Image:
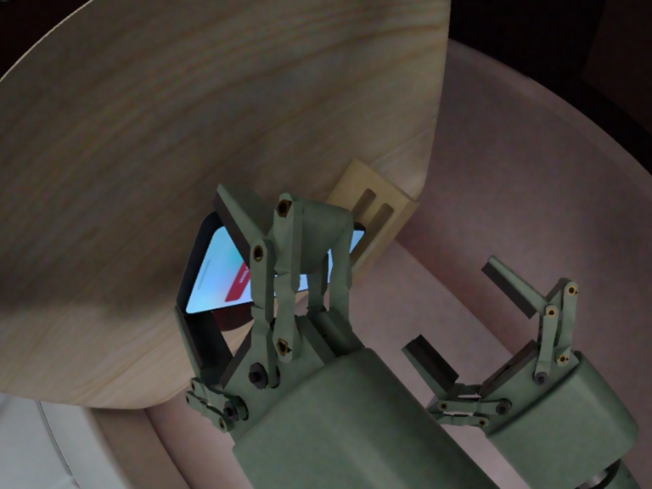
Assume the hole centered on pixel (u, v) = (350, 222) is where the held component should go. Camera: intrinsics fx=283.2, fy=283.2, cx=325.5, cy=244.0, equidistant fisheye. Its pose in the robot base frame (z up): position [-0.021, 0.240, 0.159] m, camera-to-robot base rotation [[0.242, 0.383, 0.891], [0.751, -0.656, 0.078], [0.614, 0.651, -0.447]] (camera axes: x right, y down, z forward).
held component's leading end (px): [344, 255]
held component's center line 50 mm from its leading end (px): [313, 258]
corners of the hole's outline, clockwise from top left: [367, 186], [377, 194], [333, 256], [325, 248]
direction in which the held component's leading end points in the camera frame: [0.57, -0.02, 0.82]
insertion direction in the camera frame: [0.60, -0.01, 0.80]
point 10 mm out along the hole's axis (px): [344, 222]
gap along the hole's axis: 1.4 mm
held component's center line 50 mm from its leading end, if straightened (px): [311, 257]
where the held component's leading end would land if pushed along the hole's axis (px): [345, 254]
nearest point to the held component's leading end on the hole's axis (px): [349, 222]
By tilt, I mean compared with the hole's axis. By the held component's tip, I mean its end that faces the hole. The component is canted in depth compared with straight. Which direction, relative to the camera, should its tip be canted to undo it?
Toward the camera
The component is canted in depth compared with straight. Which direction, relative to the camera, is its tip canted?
Away from the camera
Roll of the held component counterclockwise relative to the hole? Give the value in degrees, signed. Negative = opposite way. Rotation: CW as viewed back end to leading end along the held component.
1
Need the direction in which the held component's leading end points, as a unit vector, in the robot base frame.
[0.86, 0.51, -0.03]
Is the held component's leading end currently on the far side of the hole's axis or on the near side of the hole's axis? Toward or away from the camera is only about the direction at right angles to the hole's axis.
far side
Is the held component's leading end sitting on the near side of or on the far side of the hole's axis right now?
far side
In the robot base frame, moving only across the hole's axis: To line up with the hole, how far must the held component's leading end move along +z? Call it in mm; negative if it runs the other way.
-15.9
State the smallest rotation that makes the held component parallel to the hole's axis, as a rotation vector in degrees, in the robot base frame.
[1, -1, 1]
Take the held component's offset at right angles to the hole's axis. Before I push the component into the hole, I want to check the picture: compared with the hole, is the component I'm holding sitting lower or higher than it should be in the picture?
lower
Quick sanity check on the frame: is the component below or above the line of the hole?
Below
